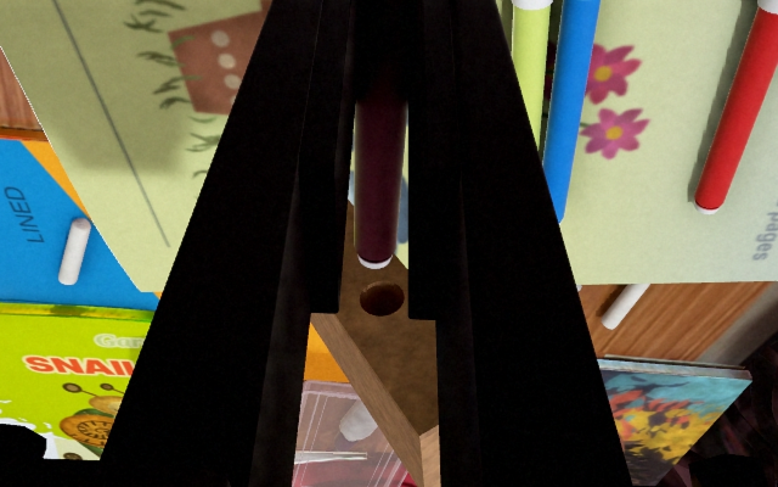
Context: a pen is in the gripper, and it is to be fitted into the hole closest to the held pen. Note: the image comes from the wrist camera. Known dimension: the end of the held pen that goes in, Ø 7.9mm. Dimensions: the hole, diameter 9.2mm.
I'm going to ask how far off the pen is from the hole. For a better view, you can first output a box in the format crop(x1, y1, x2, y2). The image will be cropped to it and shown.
crop(260, 120, 510, 370)
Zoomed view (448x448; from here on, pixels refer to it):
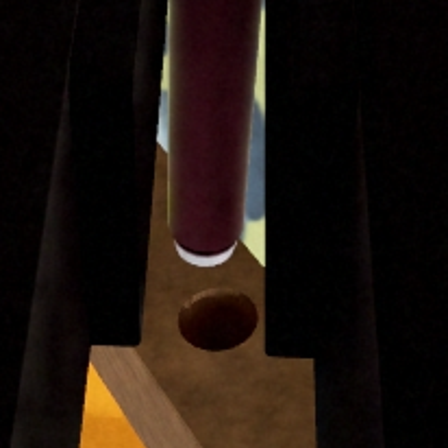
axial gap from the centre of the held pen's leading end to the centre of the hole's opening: 11.8 mm
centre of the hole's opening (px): (217, 318)
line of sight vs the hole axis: 39°
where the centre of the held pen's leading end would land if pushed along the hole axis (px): (214, 319)
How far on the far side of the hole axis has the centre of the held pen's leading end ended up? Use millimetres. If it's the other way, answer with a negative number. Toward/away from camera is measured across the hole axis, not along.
-0.1
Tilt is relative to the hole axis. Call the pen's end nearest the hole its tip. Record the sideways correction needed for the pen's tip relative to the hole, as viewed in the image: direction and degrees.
Right, 6°
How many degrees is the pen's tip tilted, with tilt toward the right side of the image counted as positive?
-6°
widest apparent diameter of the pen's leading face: 60 px
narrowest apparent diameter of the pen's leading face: 47 px
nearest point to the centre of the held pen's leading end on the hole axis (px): (208, 249)
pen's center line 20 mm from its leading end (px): (210, 121)
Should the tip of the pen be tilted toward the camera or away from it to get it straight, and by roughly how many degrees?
Toward the camera, 6°
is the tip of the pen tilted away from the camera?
yes
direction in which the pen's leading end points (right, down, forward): [-0.04, 0.63, 0.78]
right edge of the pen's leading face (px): (234, 248)
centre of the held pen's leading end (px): (204, 250)
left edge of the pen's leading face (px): (174, 252)
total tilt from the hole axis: 8°
